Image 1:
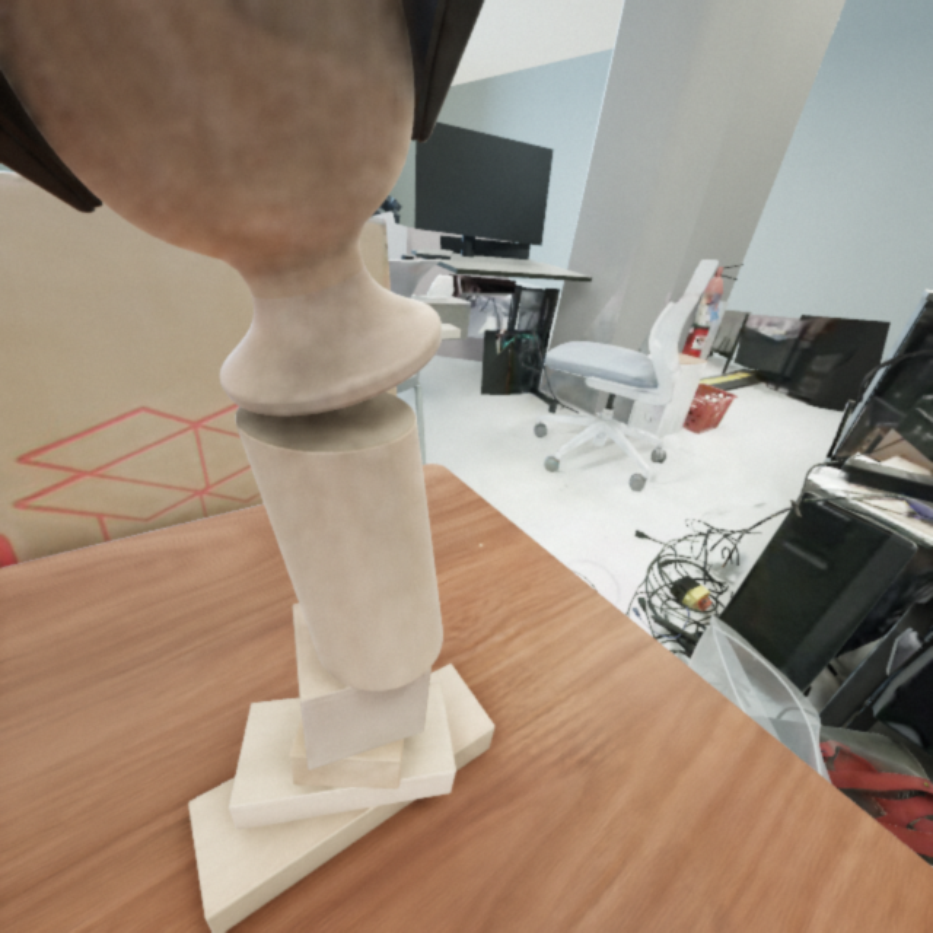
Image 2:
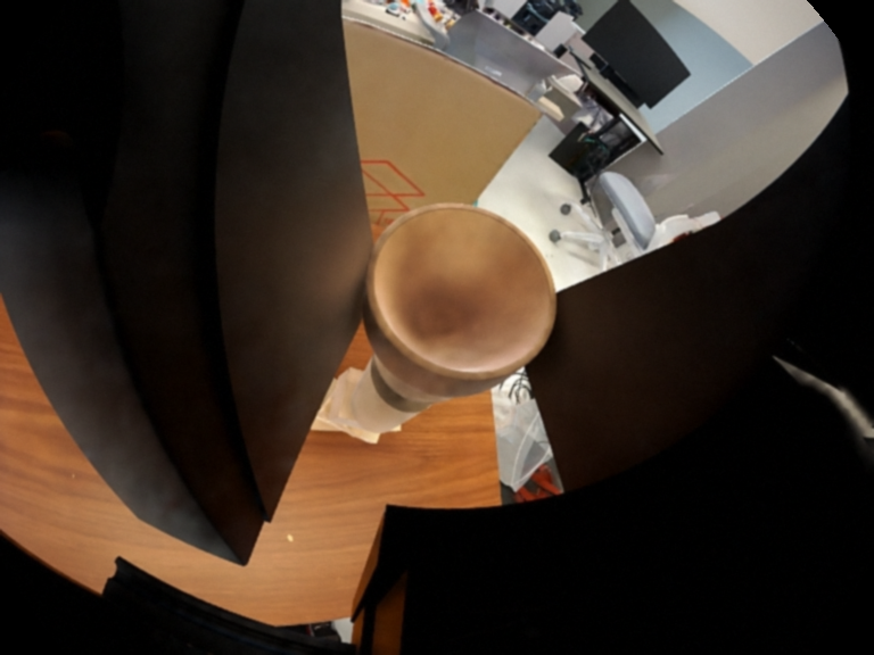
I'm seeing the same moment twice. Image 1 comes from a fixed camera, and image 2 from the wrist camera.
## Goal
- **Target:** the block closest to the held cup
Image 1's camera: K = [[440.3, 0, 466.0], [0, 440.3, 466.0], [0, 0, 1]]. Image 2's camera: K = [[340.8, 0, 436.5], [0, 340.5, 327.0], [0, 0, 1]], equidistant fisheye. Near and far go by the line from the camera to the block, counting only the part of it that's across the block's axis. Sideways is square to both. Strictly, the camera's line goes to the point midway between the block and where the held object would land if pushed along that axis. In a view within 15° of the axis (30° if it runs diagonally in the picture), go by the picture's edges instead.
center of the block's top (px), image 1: [331, 411]
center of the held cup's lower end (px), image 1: [338, 357]
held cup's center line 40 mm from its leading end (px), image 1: [238, 88]
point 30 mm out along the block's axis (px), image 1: [325, 227]
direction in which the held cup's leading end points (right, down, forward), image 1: [0.15, 0.75, 0.64]
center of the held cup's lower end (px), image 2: [427, 350]
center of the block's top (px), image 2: [409, 372]
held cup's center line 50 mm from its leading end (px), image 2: [460, 294]
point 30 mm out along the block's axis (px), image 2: [450, 353]
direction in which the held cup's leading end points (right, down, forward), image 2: [-0.19, 0.33, 0.92]
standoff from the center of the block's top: 7.4 mm
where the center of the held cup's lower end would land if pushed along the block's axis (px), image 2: [418, 354]
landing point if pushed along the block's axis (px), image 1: [339, 393]
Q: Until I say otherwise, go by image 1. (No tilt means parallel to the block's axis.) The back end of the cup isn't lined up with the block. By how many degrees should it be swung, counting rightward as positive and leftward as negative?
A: +18°
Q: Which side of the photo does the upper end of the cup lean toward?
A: The left.
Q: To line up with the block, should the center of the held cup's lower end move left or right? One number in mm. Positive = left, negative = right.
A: 1.6
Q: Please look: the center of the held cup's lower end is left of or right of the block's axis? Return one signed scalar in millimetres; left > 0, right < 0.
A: -1.6
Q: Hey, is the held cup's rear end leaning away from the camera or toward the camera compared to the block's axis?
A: toward
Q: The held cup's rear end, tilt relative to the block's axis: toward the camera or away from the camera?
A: toward
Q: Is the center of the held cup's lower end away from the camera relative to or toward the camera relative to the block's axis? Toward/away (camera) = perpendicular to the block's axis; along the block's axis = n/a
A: away
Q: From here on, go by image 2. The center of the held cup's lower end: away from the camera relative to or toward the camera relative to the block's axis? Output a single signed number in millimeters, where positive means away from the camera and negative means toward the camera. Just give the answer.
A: 7.5
